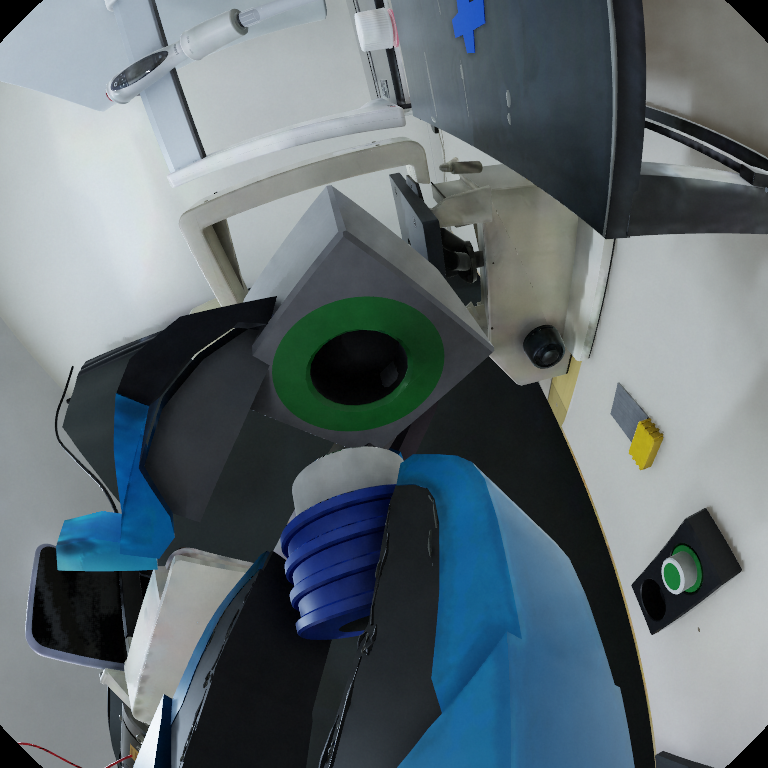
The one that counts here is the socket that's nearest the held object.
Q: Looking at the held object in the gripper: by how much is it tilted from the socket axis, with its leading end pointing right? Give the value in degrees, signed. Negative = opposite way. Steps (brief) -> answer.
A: Leading end at (349, 480)
20 mm back along its center line: (368, 546)
If it were straight, that would be at (361, 547)
The difference has a component of 7.1 px right
At about 4.07 px/mm, that's 7.1 / 4.07 = 1.7 mm
Its back end leans asin(1.7 / 20) = 5° that way, so its leading end points left
=> -5
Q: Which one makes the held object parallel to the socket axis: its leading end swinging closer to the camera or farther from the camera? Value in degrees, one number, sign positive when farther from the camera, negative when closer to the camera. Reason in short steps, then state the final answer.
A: If it were straight, the held object would be seen about 58° from end-on
It's seen about 59° from end-on
Its back end leans 59 - 58 = 1° farther from the camera, so its leading end points closer to the camera
=> 1
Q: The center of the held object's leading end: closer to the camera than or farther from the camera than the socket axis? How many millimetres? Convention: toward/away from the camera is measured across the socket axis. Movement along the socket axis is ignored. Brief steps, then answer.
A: Leading end at (349, 480), socket at (359, 374)
Gap along the axis ≈ 35.8 mm
Pushed straight in, it lands at (335, 392)
Its miss has a component of 13.5 px farther from the camera
Scale that way ≈ 2.2 px/mm
Offset = 13.5 / 2.2 = 6.1 mm
=> Farther, 6.1 mm
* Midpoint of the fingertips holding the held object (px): (375, 549)
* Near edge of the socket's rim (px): (353, 331)
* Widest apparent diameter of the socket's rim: 104 px
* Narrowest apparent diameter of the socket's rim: 78 px
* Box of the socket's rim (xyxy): [307, 330, 410, 410]
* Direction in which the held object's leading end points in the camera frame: [-0.28, -0.66, 0.70]
